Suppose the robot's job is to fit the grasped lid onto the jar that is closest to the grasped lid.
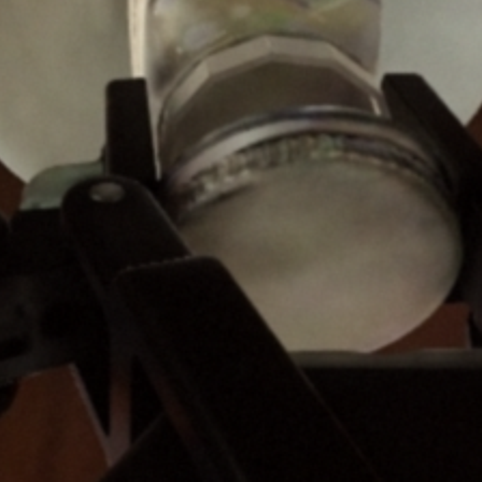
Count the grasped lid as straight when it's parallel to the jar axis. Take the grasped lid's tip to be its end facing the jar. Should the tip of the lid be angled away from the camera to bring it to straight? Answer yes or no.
yes
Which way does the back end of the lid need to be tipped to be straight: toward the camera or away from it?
The back end needs to be tipped toward the camera.
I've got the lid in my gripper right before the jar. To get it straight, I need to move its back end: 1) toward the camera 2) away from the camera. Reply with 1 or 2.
1
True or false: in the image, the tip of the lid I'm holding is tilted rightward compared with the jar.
True
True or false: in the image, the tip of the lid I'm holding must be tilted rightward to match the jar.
False
